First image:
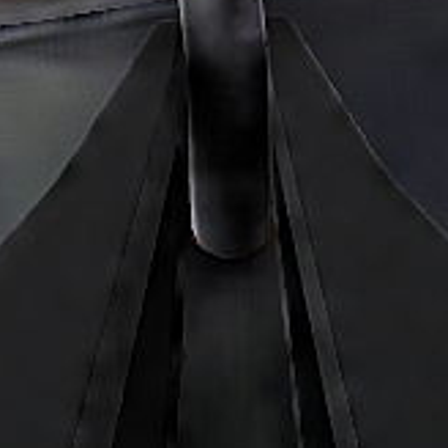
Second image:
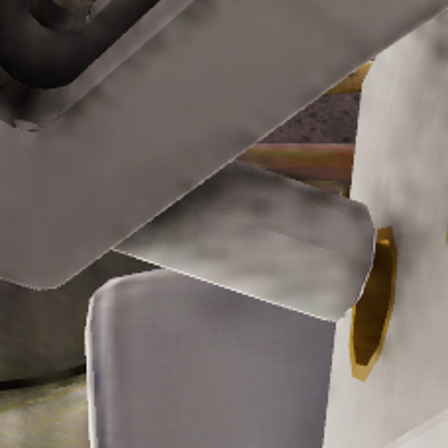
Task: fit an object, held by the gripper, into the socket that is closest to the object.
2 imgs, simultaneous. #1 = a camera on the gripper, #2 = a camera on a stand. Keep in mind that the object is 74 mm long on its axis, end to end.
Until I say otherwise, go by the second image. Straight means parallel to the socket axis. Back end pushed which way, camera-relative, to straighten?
Away from the camera.

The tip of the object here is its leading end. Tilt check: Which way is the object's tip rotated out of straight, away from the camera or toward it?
The tip is rotated 9° away from the camera.

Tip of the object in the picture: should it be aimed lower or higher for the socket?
higher

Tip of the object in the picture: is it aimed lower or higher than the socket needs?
lower

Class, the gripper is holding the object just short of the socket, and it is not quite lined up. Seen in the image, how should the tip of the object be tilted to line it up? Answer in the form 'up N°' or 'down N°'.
up 5°

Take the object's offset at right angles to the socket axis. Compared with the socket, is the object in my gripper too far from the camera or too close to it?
It's too close to the camera.

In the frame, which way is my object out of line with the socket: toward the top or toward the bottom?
top

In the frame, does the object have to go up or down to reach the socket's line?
It has to go down in the frame.

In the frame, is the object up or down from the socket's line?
It's up from the line in the frame.
